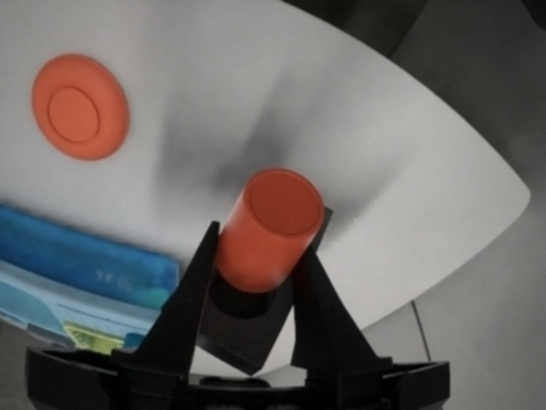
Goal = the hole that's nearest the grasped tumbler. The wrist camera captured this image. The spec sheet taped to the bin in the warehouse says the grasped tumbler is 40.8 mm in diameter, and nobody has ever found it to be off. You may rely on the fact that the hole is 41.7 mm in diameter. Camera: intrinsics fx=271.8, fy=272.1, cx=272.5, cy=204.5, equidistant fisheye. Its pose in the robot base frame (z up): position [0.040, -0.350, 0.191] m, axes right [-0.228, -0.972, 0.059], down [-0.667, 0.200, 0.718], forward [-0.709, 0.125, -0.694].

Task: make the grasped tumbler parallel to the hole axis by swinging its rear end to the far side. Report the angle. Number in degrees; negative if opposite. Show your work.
If it were straight, the grasped tumbler would be seen about 36° from end-on
It's seen about 25° from end-on
Its rear end leans 36 - 25 = 11° to the near side, so its leading end points to the far side
Answer: 11
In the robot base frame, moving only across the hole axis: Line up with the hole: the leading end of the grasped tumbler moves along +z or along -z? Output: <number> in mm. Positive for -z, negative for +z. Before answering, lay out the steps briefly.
Move right ≈ 0.2 mm, along [-0.45, -0.83, 0.32]
Move to the far side ≈ -4.8 mm, along [-0.15, -0.28, -0.95]
z: 0.2 × 0.32 + -4.8 × -0.95 = 4.6 mm
Answer: -4.6
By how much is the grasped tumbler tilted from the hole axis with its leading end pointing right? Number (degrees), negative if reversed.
-4
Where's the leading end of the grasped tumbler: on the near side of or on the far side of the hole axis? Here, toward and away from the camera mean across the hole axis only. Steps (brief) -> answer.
Leading end at (253, 255), hole at (242, 286)
Gap along the axis ≈ 27.1 mm
Pushed straight in, it lands at (244, 279)
Its miss has a component of 6.9 px to the far side
Scale that way ≈ 1.44 px/mm
Offset = 6.9 / 1.44 = 4.8 mm
Answer: far side
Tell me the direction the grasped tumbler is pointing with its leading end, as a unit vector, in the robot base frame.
[-0.86, 0.47, -0.20]
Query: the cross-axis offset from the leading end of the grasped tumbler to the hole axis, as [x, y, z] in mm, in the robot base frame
[0.6, 1.1, 4.6]
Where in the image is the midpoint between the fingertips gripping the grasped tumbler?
(260, 229)
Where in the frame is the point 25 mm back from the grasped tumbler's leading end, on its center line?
(266, 234)
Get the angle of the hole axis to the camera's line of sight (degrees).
29
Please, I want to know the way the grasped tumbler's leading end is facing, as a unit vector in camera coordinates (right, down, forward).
[-0.27, 0.52, 0.81]
